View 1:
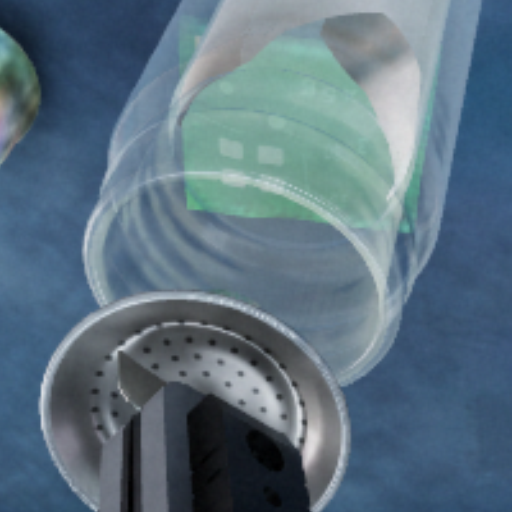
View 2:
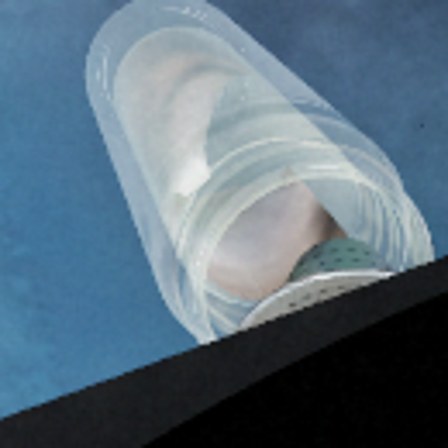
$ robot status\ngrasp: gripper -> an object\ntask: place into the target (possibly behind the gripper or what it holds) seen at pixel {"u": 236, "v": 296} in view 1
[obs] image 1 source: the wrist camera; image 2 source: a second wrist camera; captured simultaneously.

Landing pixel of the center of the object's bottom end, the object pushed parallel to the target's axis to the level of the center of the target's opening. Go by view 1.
(230, 316)
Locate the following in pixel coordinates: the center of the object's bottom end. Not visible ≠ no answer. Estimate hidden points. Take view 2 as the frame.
(340, 275)
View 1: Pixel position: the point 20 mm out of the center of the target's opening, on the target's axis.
(204, 385)
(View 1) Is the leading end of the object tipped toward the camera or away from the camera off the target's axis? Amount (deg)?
Away, 20 degrees
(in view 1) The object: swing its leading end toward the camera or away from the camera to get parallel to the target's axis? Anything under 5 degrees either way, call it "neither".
Toward
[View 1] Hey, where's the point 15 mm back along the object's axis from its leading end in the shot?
(206, 389)
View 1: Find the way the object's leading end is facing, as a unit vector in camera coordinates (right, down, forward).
[0.15, -0.49, 0.86]
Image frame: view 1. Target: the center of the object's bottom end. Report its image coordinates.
(221, 342)
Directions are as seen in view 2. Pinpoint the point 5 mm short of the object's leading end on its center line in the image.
(341, 291)
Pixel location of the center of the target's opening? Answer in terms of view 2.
(316, 284)
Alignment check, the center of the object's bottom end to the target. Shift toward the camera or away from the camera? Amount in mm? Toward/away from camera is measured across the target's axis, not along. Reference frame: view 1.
Toward, 5.4 mm
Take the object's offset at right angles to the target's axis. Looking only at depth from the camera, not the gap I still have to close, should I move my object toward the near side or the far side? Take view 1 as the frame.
Toward the near side.
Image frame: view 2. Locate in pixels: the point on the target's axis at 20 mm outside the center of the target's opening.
(345, 325)
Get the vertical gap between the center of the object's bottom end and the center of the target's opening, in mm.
6.1 mm
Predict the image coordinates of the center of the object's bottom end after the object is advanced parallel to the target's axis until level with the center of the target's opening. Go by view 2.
(331, 264)
